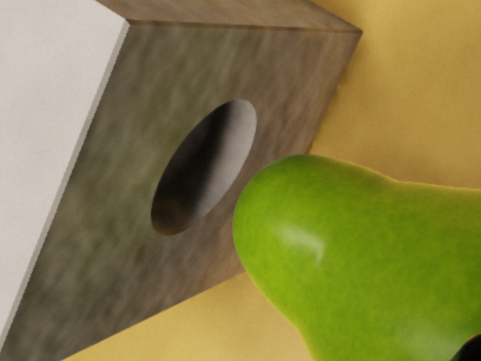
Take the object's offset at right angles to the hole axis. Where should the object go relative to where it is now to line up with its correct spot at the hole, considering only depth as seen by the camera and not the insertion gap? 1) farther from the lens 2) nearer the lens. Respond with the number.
1
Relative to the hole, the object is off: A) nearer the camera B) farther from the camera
A
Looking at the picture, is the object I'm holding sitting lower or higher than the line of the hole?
higher
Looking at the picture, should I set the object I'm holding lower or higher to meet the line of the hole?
lower
